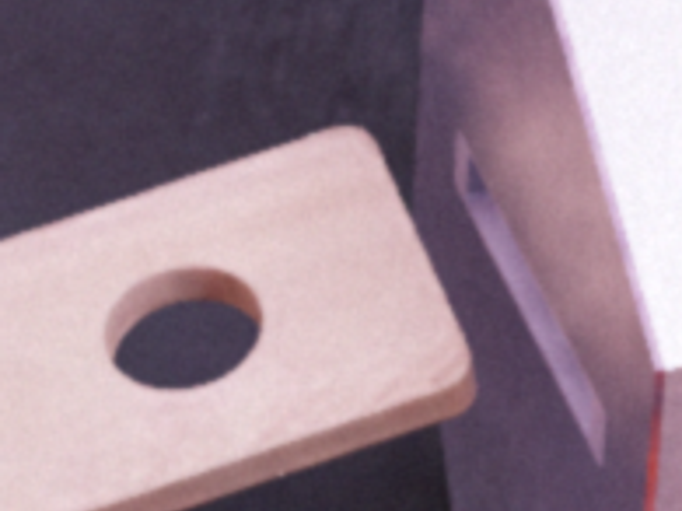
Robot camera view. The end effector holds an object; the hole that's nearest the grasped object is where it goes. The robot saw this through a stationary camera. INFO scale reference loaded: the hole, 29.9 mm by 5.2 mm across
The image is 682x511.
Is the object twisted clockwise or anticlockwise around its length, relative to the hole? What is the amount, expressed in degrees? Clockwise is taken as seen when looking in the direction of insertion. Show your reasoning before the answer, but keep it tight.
Across its leading end, its midline runs from (369, 136) to (484, 386)
Matched to the hole, that would run from (371, 147) to (481, 376)
So it's rolled about 5° clockwise
Final answer: Clockwise, 5°
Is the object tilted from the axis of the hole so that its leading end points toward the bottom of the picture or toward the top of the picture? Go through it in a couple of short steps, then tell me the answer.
Leading end at (425, 260)
30 mm back along its center line: (68, 383)
If it were straight, that would be at (62, 330)
The difference has a component of 53.3 px toward the bottom of the picture
At about 12.72 px/mm, that's 53.3 / 12.72 = 4.2 mm
Its tail end leans asin(4.2 / 30) = 8° that way, so its leading end points toward the top of the picture
Final answer: Up
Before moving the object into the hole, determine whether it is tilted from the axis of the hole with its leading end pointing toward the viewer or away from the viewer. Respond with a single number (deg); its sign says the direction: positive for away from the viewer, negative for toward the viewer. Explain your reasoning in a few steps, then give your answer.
If it were straight, the object would be seen about 75° from end-on
It's seen about 83° from end-on
Its tail end leans 83 - 75 = 8° away from the viewer, so its leading end points toward the viewer
Final answer: -8
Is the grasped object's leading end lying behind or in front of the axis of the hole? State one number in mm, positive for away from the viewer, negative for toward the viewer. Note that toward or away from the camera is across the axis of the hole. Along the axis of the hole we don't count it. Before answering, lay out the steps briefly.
Leading end at (425, 260), hole at (528, 295)
Gap along the axis ≈ 6.0 mm
Pushed straight in, it lands at (497, 246)
Its miss has a component of 20.6 px away from the viewer
Scale that way ≈ 3.46 px/mm
Offset = 20.6 / 3.46 = 6.0 mm
Final answer: 6.0
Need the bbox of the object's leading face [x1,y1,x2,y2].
[365, 118, 487, 404]
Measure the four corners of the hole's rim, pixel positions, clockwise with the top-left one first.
(468, 152), (593, 393), (589, 442), (465, 201)
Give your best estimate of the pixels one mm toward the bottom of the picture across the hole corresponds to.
12.6
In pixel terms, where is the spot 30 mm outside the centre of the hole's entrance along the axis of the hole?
(164, 367)
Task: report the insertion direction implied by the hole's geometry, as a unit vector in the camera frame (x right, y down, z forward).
[0.92, -0.18, 0.34]
